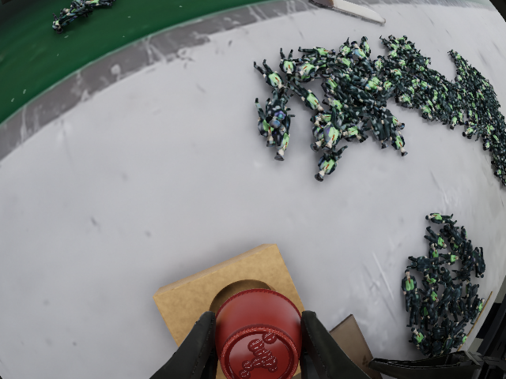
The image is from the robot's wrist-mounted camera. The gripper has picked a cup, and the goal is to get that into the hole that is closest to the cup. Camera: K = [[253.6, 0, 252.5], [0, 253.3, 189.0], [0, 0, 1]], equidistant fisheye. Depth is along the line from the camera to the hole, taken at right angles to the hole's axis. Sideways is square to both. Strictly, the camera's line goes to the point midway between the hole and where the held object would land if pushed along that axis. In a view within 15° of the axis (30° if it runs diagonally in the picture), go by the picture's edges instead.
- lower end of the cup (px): [258, 330]
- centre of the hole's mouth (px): [248, 317]
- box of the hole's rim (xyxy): [208, 279, 285, 352]
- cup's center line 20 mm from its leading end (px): [258, 348]
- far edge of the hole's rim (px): [269, 345]
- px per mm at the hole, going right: 2.0
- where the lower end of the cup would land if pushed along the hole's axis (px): [248, 317]

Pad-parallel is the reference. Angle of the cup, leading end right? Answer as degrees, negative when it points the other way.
-0.1

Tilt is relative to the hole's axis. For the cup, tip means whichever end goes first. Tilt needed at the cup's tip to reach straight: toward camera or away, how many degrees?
Toward, 7.4°

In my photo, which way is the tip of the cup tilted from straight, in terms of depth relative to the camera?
Away from the camera

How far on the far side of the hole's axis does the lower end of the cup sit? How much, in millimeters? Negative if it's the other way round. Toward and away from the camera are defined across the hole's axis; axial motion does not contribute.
0.3

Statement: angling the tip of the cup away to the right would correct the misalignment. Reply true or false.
false

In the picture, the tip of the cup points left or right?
right
